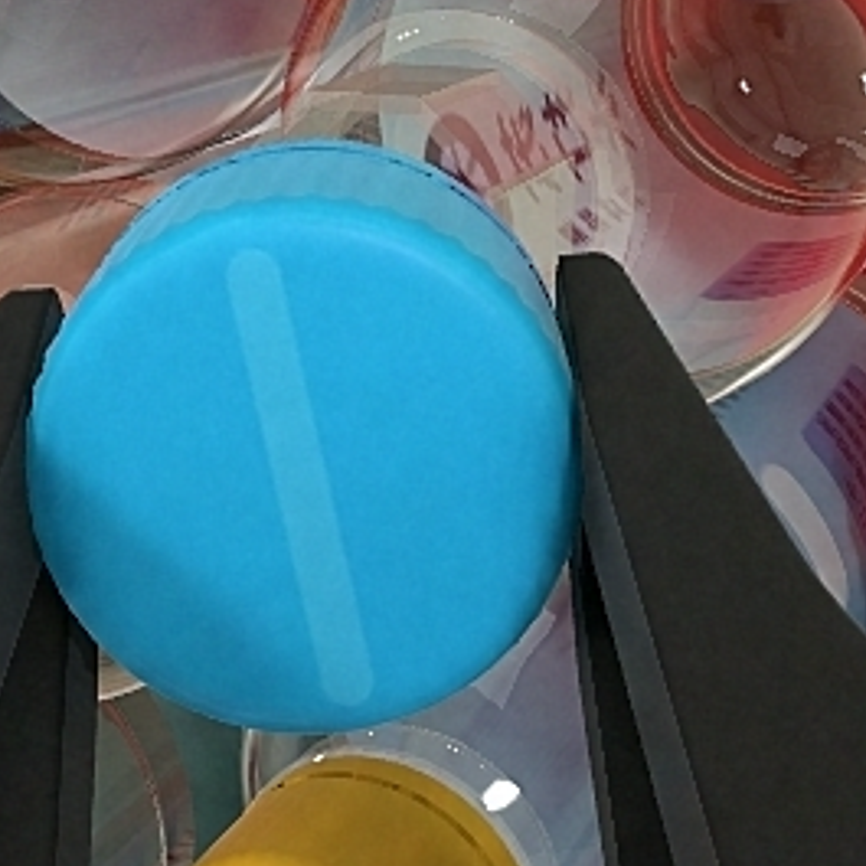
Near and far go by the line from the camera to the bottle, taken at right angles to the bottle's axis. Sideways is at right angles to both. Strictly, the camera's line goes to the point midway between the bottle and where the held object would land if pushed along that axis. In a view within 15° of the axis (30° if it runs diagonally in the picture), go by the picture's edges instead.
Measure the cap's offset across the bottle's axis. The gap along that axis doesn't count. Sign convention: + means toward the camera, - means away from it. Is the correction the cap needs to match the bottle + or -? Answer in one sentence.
The correction is -.
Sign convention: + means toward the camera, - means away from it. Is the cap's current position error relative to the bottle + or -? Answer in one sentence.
The error is +.
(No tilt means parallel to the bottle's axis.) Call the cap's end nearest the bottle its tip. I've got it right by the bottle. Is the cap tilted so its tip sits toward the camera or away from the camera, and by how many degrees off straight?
Tip away from the camera, 20°
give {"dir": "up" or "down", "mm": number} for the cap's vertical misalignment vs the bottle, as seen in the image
{"dir": "down", "mm": 7.0}
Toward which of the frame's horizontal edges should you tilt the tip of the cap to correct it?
Toward the bottom edge
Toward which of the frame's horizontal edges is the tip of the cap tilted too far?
Toward the top edge
